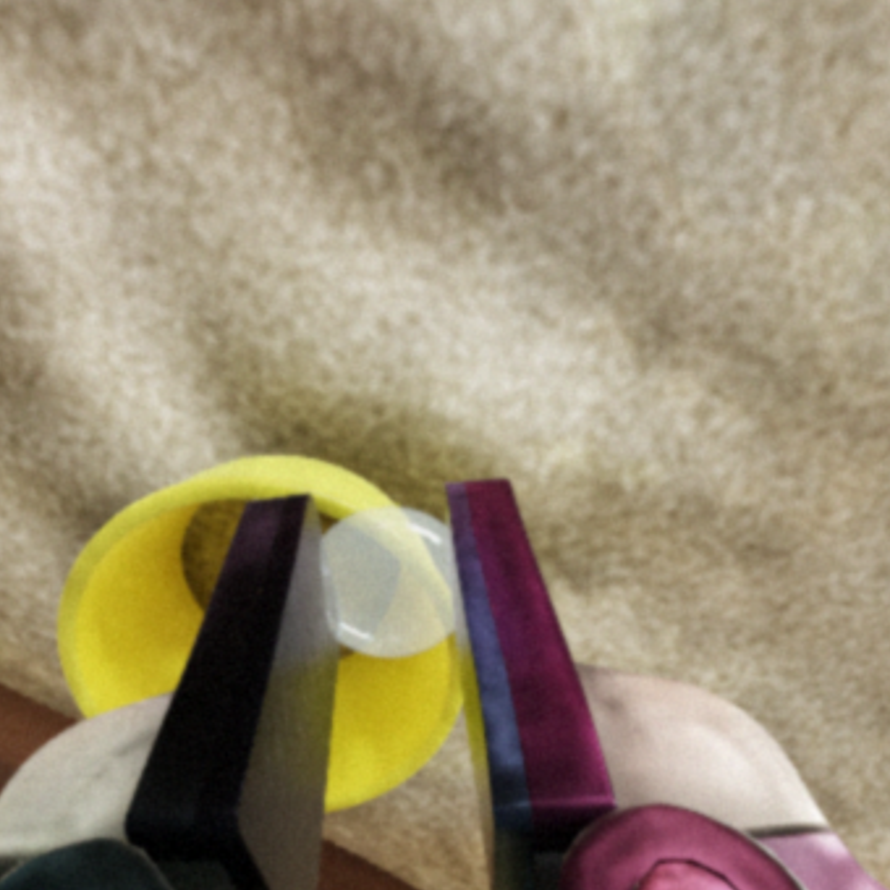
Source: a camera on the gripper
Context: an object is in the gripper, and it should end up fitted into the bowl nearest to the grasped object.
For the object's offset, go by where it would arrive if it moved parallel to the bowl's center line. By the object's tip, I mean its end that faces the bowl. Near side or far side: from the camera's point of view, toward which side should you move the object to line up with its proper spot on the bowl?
Far side
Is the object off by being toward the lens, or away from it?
Toward the lens, 24 mm.
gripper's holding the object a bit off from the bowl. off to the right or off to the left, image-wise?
to the right
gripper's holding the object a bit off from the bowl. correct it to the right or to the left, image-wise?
to the left
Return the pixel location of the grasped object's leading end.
(389, 569)
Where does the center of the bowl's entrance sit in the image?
(261, 674)
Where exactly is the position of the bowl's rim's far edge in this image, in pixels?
(238, 804)
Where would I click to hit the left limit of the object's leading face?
(315, 554)
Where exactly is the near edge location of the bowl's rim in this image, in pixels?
(291, 504)
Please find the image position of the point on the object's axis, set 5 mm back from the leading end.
(388, 591)
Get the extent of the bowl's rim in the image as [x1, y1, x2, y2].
[73, 500, 448, 807]
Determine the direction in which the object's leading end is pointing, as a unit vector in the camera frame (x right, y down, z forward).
[0.02, -0.43, 0.90]
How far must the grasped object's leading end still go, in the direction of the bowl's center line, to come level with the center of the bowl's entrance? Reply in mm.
5 mm
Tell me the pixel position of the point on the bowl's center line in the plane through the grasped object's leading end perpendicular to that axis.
(253, 698)
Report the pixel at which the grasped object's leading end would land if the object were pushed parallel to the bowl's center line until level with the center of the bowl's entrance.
(389, 550)
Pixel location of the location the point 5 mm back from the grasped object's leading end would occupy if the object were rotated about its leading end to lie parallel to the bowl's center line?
(388, 591)
